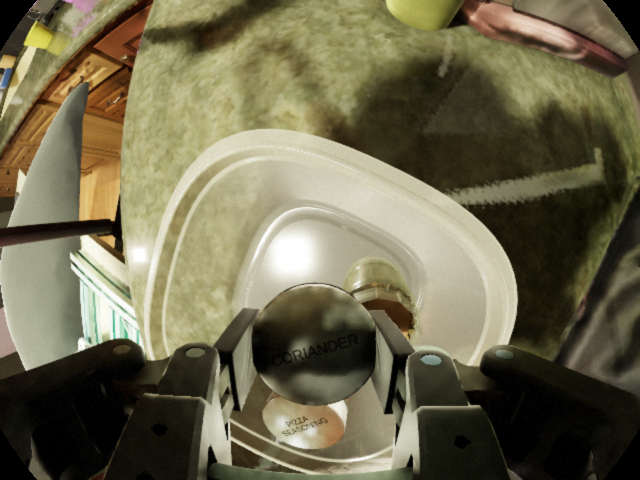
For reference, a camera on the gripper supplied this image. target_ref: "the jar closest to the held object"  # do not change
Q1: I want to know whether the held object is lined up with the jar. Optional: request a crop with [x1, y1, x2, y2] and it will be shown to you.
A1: [150, 120, 510, 480]
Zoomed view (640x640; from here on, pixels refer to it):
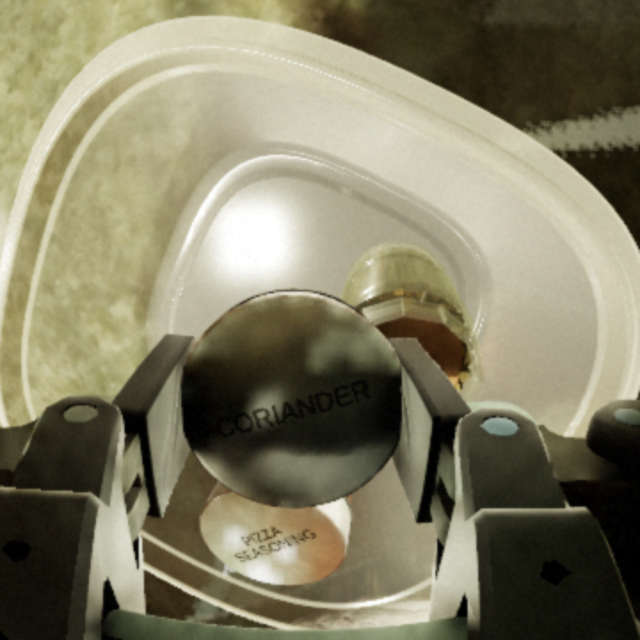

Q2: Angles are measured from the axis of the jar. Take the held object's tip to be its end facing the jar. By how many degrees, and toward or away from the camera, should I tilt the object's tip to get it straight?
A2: 14.8 degrees, toward the camera.

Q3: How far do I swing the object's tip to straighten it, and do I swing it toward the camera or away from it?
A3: 14.8°, toward the camera

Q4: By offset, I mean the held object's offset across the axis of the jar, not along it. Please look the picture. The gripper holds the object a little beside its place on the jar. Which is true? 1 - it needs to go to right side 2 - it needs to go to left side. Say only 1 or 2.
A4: 1

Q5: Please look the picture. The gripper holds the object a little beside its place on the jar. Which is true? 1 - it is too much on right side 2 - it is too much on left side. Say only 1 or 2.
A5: 2

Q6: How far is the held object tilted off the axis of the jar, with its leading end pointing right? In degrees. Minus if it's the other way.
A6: -9.2

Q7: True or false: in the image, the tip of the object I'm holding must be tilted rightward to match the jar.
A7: True

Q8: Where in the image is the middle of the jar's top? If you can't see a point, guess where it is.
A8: x=404, y=388

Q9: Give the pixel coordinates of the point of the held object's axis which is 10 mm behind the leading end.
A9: x=293, y=403

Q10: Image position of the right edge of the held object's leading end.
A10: x=394, y=402

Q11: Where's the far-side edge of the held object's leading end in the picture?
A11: x=283, y=481

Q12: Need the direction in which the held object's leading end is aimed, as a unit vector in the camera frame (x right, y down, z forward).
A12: [-0.02, 0.13, 0.99]

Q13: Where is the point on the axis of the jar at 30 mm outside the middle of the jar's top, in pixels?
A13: x=409, y=466

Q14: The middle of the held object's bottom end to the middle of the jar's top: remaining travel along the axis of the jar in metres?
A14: 0.009 m

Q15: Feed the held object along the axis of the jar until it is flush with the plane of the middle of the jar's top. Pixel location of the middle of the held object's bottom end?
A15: x=300, y=373

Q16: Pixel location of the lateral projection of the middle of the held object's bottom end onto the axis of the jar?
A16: x=405, y=406

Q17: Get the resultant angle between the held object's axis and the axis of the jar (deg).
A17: 17.4 deg
